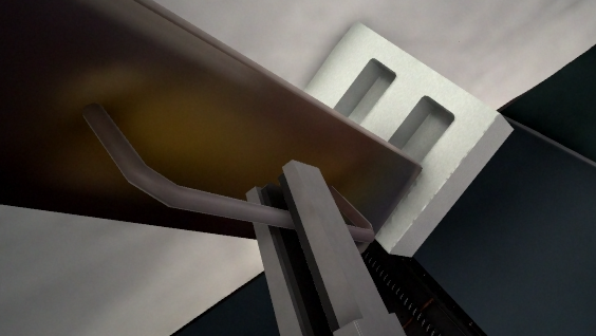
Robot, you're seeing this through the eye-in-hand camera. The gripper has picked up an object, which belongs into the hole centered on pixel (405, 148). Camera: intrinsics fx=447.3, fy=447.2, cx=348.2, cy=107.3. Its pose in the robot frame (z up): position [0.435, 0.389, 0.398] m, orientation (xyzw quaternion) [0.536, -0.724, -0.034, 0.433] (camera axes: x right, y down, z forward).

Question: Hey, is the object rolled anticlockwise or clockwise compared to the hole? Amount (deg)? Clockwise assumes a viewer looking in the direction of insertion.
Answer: 3° anticlockwise
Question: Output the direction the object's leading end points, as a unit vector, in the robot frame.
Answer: [-0.80, -0.60, -0.03]
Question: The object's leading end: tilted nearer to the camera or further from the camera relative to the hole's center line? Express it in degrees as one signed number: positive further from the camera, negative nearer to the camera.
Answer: 2
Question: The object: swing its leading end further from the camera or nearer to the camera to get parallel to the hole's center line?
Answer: nearer
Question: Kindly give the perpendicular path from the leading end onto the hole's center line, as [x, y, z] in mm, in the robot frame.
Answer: [18.9, -24.2, -9.5]
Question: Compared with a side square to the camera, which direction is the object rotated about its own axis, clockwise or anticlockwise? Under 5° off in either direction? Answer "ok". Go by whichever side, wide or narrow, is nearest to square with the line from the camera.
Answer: clockwise
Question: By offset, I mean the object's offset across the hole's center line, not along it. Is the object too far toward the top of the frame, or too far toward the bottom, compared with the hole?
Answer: Too far toward the bottom
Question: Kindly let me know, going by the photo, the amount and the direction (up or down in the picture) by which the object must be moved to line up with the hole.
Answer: Up, 32 mm
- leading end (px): [381, 201]
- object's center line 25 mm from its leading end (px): [358, 193]
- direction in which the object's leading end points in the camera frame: [0.51, 0.33, 0.79]
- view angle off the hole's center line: 30°
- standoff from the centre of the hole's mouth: 3 mm
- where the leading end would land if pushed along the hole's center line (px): [383, 201]
